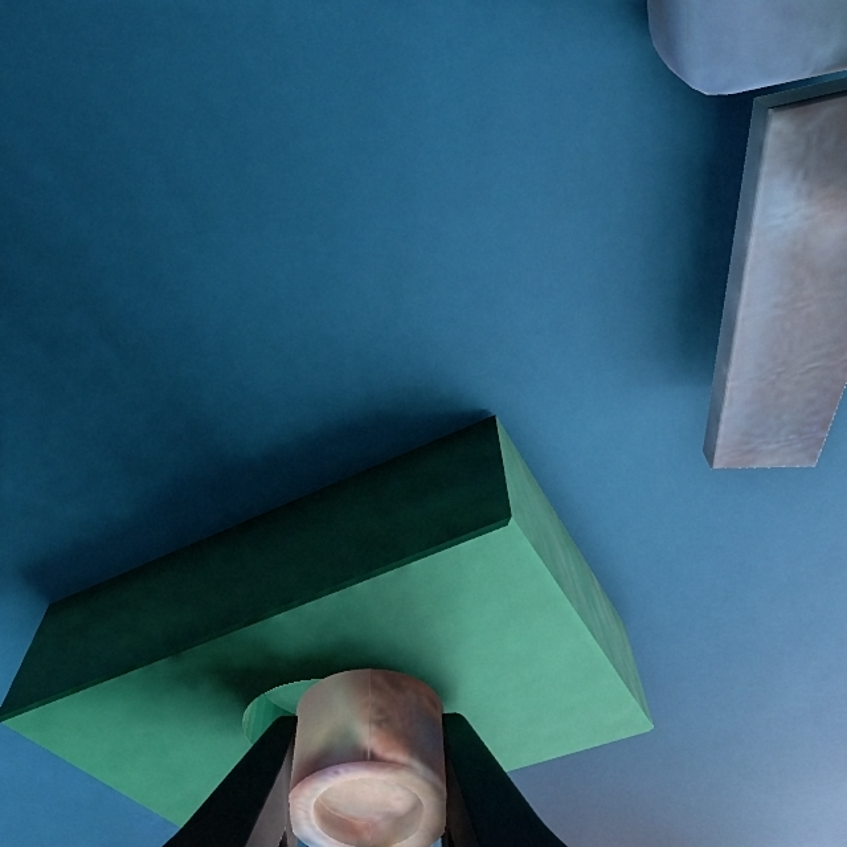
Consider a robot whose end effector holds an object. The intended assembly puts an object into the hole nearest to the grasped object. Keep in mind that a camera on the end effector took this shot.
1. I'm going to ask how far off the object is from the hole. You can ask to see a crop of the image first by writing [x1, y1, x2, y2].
[180, 387, 640, 847]
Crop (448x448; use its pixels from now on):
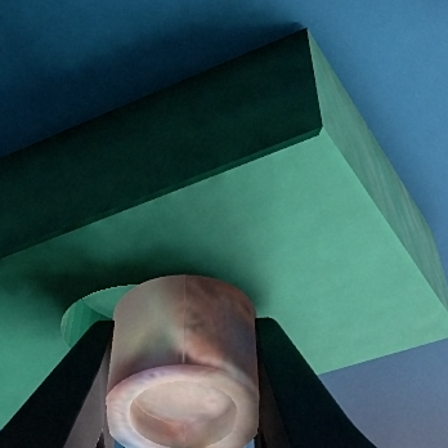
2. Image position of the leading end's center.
[185, 321]
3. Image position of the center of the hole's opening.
[148, 333]
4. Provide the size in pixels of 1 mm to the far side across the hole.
3.4
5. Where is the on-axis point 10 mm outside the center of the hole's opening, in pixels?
[143, 397]
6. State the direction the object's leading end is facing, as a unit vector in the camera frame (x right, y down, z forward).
[-0.03, -0.54, 0.84]
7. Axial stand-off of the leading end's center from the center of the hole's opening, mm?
1 mm
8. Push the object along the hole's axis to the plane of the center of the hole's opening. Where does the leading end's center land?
[185, 314]
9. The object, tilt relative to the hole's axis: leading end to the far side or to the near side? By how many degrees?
5° to the far side
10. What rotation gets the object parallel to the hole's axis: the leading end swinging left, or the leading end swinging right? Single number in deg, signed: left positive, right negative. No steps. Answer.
0
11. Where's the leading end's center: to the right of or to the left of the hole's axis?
Right
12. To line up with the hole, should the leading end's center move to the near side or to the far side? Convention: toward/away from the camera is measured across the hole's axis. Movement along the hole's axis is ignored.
Far side
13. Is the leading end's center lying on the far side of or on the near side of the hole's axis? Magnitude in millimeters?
6 mm to the near side
